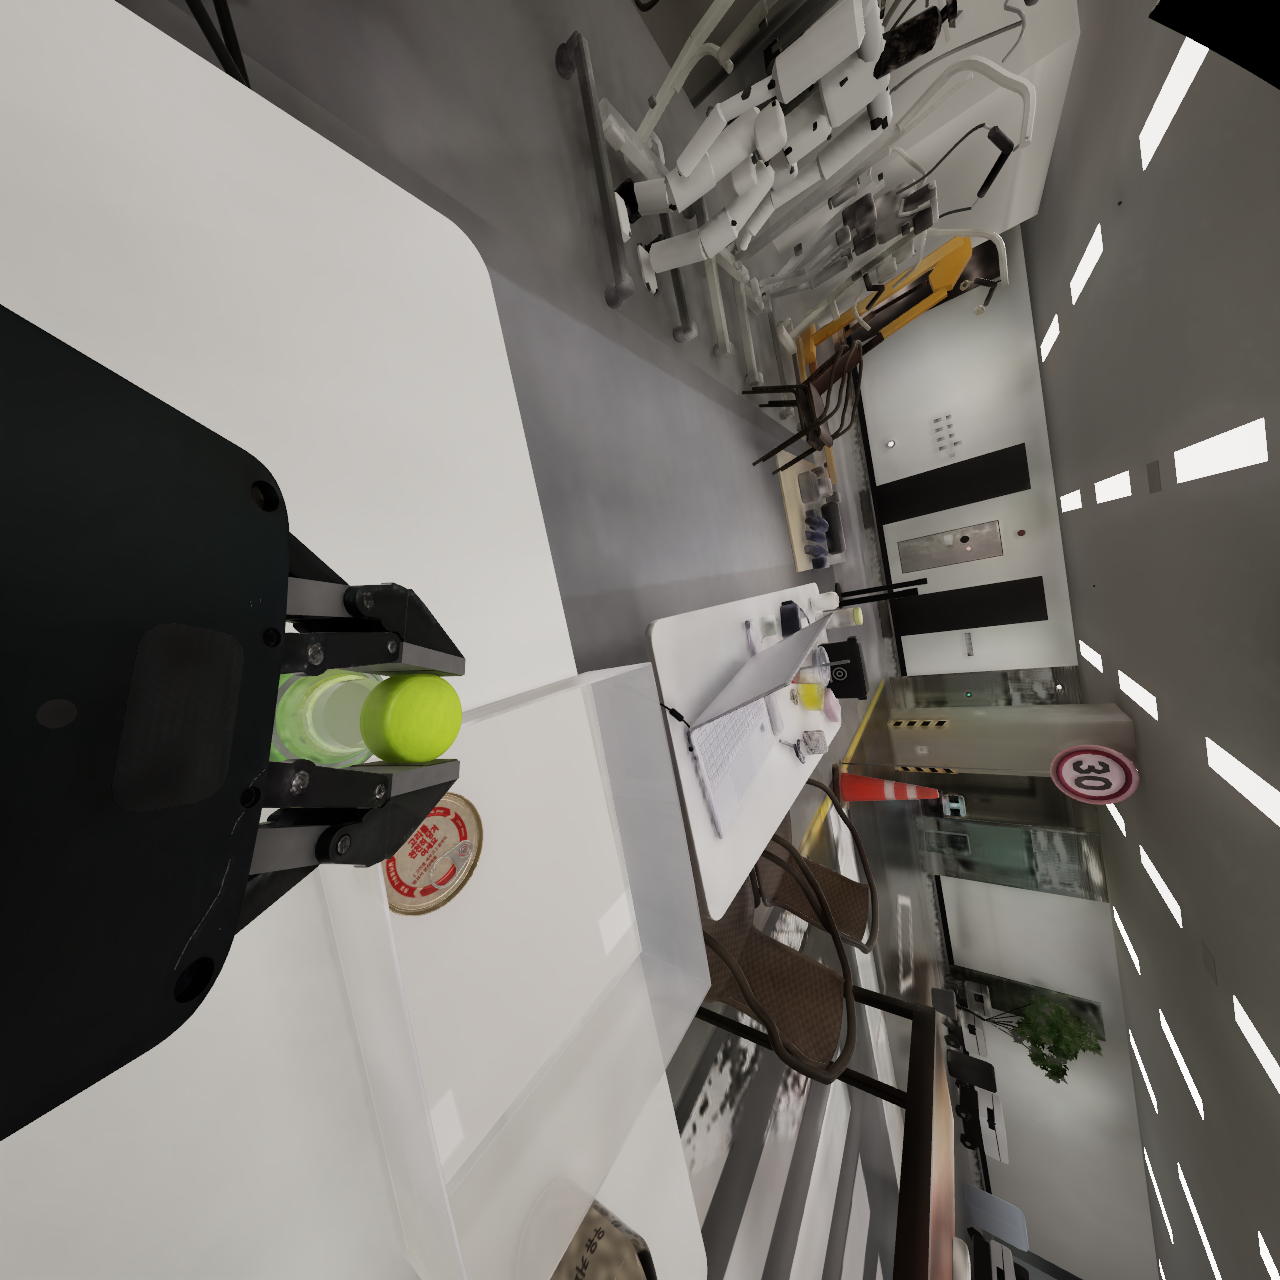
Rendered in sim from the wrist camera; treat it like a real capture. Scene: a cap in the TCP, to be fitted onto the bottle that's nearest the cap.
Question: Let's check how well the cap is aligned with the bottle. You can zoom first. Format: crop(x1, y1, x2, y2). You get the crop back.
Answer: crop(280, 600, 480, 800)
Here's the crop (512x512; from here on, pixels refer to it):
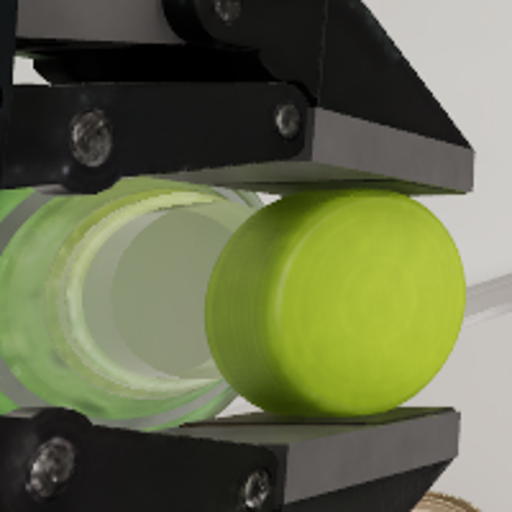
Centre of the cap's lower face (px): [318, 301]
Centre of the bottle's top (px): [214, 289]
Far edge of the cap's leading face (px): [414, 296]
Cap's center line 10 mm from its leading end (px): [367, 301]
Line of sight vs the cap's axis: 35 degrees
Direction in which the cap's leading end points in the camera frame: [-0.89, 0.09, 0.45]
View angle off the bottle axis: 21 degrees
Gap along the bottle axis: 24.7 mm
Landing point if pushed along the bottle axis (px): [236, 304]
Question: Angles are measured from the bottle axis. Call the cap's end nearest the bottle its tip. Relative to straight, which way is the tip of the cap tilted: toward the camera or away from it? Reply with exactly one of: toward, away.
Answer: toward
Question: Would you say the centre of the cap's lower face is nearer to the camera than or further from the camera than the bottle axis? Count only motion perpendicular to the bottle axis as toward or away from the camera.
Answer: Further
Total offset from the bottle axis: 3.9 mm
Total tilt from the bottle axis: 9 degrees
